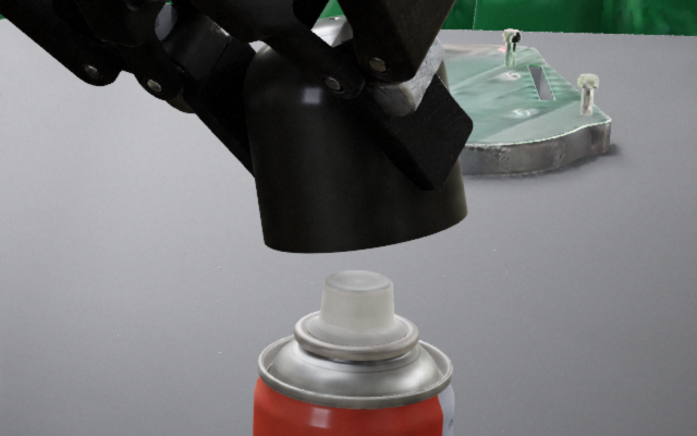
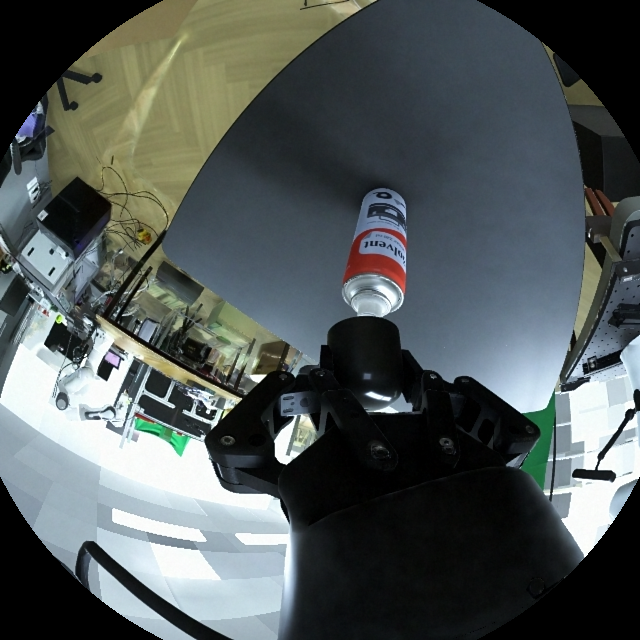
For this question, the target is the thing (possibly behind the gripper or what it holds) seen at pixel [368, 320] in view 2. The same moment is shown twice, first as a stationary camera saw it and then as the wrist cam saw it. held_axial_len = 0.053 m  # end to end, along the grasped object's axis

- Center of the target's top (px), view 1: [358, 279]
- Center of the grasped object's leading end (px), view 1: [365, 226]
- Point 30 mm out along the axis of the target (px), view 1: [362, 166]
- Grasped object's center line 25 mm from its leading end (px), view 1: [351, 129]
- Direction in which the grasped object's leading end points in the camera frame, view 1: [0.15, 0.97, 0.20]
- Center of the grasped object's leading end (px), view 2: [363, 336]
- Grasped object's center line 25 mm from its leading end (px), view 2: [364, 368]
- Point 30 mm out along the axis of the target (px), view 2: [362, 356]
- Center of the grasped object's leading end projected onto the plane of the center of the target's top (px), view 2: [366, 319]
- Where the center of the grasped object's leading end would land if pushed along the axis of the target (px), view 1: [363, 281]
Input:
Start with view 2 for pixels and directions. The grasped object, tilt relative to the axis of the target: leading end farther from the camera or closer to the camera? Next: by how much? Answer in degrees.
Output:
2 degrees farther
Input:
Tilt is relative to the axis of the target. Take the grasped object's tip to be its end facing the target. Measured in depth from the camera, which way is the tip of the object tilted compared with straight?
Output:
Away from the camera
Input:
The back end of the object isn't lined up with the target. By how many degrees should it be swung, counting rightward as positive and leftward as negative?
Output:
-11°
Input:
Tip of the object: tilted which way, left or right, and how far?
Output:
11° to the left
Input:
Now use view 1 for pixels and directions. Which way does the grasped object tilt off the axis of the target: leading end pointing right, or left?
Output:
Right
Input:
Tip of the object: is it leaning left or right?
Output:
Right.
